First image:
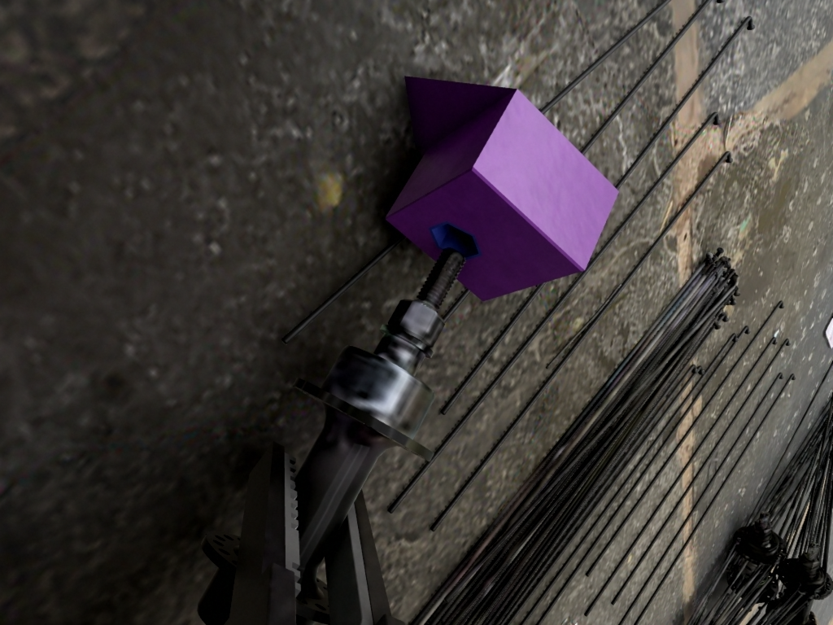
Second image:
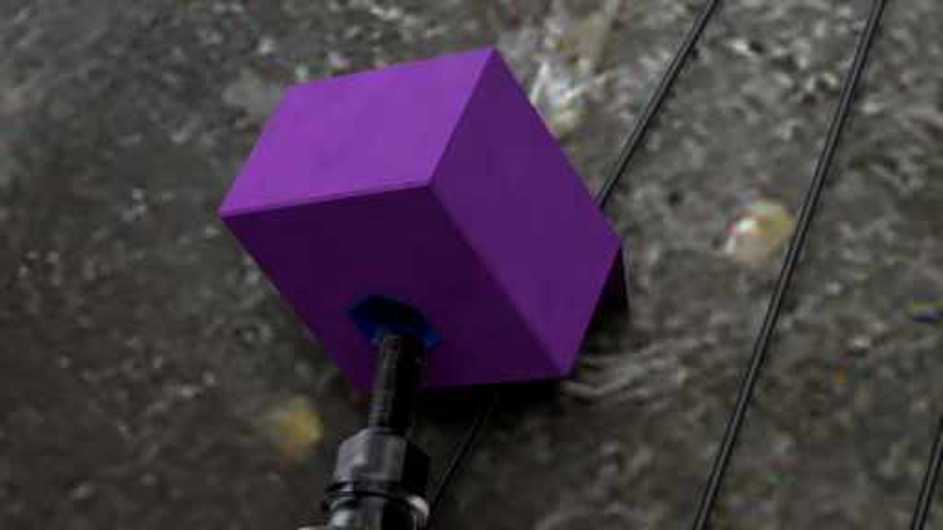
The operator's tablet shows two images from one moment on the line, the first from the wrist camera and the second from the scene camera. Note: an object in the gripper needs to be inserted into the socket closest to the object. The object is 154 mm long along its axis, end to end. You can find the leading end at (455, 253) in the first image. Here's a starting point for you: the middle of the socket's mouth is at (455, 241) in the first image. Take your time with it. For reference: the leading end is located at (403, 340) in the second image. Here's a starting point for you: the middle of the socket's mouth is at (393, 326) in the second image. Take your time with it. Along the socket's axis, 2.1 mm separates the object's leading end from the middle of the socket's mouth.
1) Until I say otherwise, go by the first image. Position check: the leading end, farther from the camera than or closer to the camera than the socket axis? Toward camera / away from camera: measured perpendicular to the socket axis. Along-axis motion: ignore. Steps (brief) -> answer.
The first image: leading end at (455, 253), socket at (455, 241)
The second image: leading end at (403, 340), socket at (393, 326)
Let g be the gap along the axis, d the offset away from the first image's camera, and s the offset to the right in the first image
s ≈ 1.7 mm
In the first image it looks 2.8 mm out along the axis: 0.85 g + 0.53 d = 2.8
In the second image it looks 2.4 mm across the axis (right is positive): 0.94 d + 0.35 s = 2.4
Solving: g = 2.1 mm, d = 1.9 mm
Answer: Farther

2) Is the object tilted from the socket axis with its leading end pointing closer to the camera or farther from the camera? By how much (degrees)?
15° closer
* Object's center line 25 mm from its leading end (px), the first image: (414, 328)
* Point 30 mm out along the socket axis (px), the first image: (409, 325)
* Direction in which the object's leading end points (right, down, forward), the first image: [0.48, -0.86, 0.19]
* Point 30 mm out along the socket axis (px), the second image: (323, 474)
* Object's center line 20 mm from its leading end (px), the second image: (384, 453)
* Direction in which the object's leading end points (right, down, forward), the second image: [0.14, -0.86, 0.50]
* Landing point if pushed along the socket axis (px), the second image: (408, 330)
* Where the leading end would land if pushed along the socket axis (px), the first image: (458, 247)
